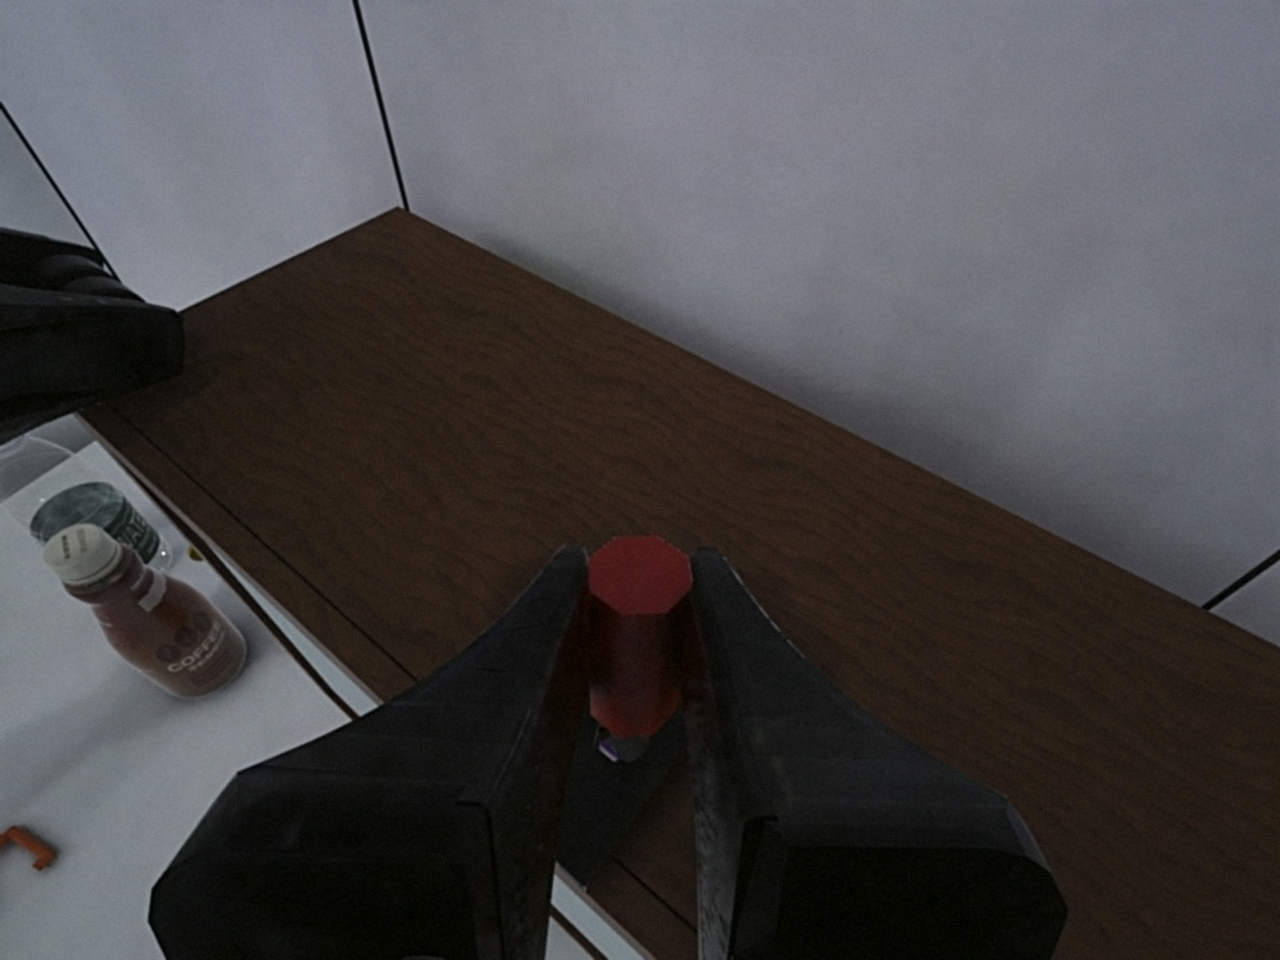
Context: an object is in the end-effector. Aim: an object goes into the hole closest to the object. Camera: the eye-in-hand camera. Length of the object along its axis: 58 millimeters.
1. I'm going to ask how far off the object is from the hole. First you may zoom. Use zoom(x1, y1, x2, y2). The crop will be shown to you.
zoom(530, 610, 730, 810)
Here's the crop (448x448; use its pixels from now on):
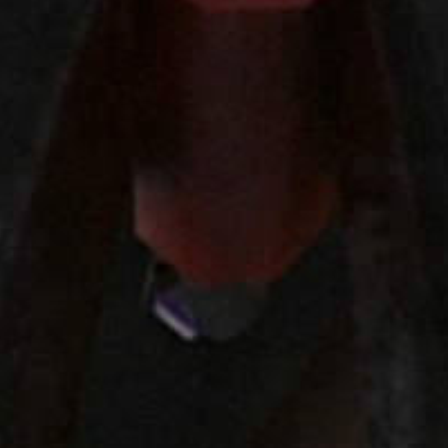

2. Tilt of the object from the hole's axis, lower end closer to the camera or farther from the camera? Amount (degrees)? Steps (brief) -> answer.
Lower end at (221, 319)
30 mm back along its center line: (232, 142)
If it were straight, that would be at (225, 199)
The difference has a component of 59.3 px farther from the camera
At about 12.07 px/mm, that's 59.3 / 12.07 = 4.9 mm
Its top leans asin(4.9 / 30) = 9° that way, so its lower end points closer to the camera
Answer: closer, 9°

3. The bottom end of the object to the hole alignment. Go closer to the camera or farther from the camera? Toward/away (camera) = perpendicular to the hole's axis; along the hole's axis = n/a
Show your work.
Lower end at (221, 319), hole at (196, 281)
Gap along the axis ≈ 3.7 mm
Pushed straight in, it lands at (220, 331)
Its miss has a component of 50.0 px closer to the camera
Scale that way ≈ 10.51 px/mm
Offset = 50.0 / 10.51 = 4.8 mm
Answer: farther

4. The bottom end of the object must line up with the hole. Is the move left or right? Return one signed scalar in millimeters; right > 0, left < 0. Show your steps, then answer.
Lower end at (221, 319), hole at (196, 281)
Gap along the axis ≈ 3.7 mm
Pushed straight in, it lands at (220, 331)
Its miss has a component of 25.1 px right
Scale that way ≈ 10.21 px/mm
Offset = 25.1 / 10.21 = 2.5 mm
Answer: -2.5

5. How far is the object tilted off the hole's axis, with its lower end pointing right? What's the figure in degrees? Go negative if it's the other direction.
-1
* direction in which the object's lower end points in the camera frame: [-0.04, 0.75, 0.66]
